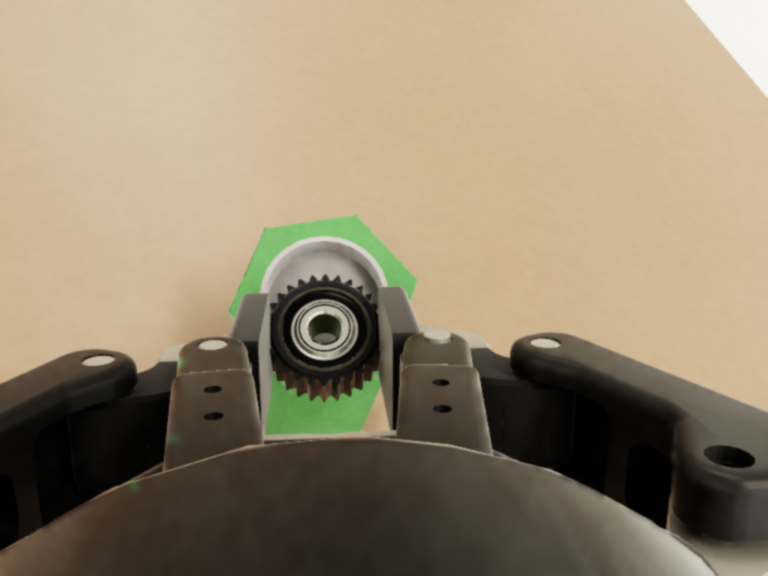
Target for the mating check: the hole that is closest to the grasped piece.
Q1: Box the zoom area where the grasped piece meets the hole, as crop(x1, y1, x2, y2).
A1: crop(150, 166, 560, 576)
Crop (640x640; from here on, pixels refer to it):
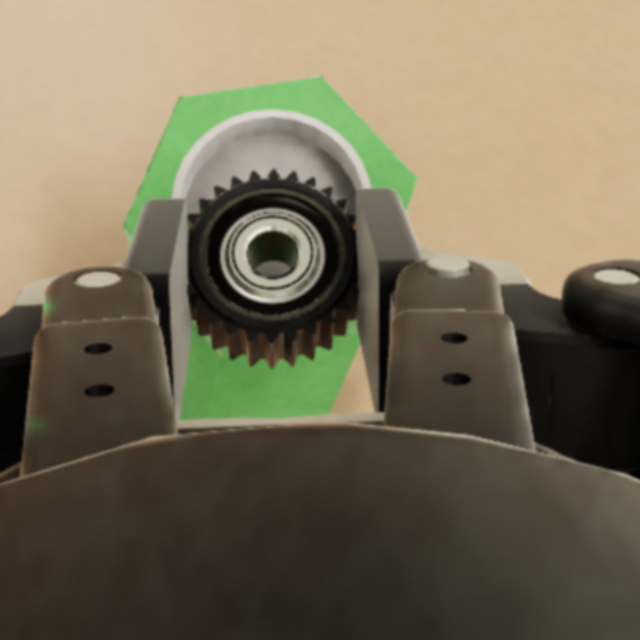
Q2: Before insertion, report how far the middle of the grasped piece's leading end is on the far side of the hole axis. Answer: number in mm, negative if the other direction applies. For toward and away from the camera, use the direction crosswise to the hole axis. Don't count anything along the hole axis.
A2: -17.7
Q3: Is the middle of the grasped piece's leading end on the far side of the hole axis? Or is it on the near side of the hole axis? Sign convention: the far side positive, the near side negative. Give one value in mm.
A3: -17.7
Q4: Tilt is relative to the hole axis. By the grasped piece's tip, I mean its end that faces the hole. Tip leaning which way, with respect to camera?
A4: Toward the camera.
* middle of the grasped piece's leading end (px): [273, 284]
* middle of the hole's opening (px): [272, 200]
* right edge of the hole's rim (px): [364, 203]
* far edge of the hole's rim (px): [275, 117]
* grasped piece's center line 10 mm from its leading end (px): [272, 257]
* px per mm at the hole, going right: 5.9
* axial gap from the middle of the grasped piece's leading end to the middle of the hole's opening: 9.7 mm
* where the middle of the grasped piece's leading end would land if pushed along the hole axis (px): [272, 300]
